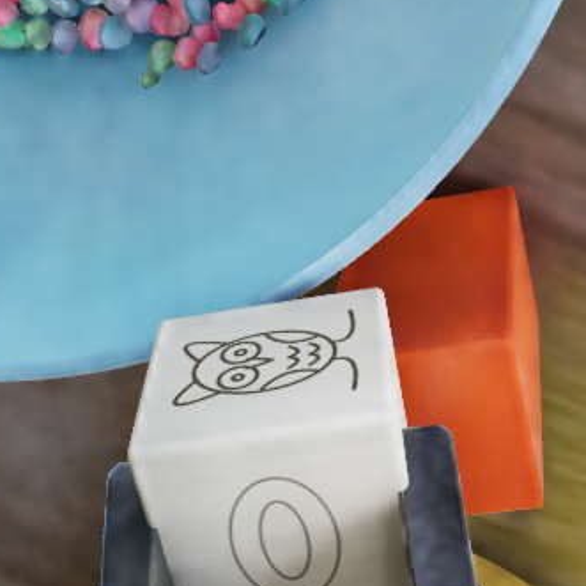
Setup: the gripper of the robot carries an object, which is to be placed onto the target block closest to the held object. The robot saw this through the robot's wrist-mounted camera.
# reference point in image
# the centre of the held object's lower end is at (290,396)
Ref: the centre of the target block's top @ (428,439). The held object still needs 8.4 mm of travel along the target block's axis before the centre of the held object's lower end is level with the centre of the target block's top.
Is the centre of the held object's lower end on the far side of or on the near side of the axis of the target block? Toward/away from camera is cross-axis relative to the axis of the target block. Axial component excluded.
near side

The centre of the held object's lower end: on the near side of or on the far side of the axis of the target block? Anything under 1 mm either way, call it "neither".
near side

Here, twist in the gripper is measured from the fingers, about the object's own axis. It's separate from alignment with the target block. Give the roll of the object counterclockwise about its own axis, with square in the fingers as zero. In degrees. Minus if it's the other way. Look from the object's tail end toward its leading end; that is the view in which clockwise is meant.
2

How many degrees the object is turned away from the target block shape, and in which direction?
4° clockwise

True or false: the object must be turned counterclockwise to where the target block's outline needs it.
True

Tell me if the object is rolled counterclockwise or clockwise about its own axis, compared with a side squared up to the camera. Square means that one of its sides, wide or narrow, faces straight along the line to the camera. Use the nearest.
counterclockwise

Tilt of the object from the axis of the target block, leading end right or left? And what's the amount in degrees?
left, 9°

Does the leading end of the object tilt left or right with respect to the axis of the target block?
left
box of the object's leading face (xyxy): [157, 282, 414, 498]
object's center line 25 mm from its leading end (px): (286,514)
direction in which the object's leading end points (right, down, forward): [0.00, -0.46, 0.89]
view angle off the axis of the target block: 33°
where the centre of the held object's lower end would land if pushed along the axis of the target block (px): (301,365)
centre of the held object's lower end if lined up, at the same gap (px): (424,473)
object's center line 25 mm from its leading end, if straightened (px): (252,507)
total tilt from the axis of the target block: 9°
